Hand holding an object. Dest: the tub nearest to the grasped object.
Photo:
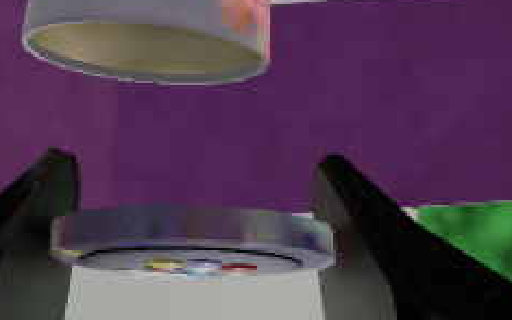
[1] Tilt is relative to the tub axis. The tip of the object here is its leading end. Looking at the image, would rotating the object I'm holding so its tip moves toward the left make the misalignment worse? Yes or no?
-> Yes
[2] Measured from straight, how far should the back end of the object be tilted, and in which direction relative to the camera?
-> 8°, away from the camera
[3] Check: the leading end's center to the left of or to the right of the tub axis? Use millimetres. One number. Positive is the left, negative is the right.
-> -10.6
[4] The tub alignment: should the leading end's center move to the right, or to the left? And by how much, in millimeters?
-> 10.6 mm left
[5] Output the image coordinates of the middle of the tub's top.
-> [144, 57]
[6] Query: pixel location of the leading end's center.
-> [190, 231]
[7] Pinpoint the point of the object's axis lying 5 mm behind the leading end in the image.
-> [189, 261]
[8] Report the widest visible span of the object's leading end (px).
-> 281
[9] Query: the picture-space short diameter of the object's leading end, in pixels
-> 46
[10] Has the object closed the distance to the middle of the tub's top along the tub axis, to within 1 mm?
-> no
